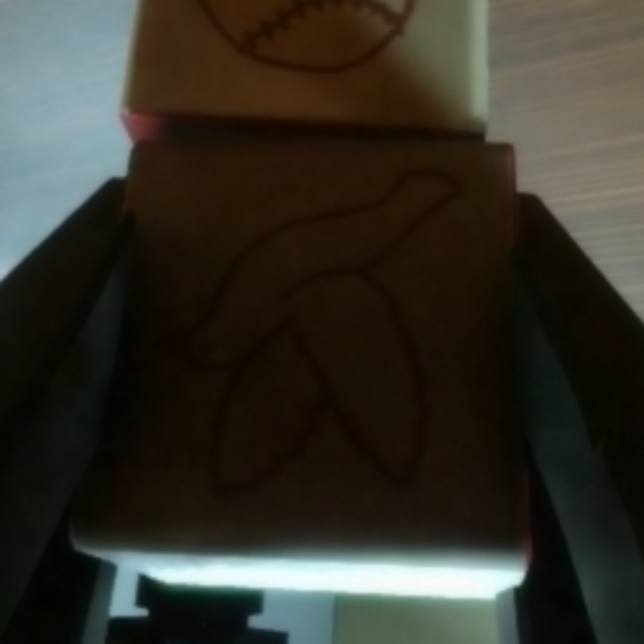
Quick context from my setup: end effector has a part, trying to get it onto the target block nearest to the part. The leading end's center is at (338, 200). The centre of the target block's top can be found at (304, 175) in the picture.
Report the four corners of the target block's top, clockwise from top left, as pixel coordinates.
(110, 112), (491, 134), (454, 223), (160, 206)
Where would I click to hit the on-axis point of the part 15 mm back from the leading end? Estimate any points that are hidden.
(328, 375)
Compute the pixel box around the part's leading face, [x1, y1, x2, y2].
[130, 131, 515, 256]
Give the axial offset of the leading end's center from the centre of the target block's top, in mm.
2.1
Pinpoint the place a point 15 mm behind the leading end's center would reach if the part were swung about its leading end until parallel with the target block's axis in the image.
(328, 378)
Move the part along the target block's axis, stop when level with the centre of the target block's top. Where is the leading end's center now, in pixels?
(339, 176)
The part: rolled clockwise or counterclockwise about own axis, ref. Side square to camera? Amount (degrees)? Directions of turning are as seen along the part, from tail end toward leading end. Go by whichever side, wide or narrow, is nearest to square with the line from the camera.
7° counterclockwise
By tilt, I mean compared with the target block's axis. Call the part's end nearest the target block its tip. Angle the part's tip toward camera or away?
toward
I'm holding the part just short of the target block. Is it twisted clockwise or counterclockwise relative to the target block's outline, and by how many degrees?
Counterclockwise, 6 degrees.
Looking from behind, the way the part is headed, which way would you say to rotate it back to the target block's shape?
Clockwise.
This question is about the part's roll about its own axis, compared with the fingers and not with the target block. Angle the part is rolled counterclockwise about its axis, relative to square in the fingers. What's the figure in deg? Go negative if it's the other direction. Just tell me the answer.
7
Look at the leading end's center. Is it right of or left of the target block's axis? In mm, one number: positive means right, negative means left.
3.2
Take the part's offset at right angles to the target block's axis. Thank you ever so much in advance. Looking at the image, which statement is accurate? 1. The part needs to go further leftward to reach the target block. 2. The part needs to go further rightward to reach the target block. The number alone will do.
1
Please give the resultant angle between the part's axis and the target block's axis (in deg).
6
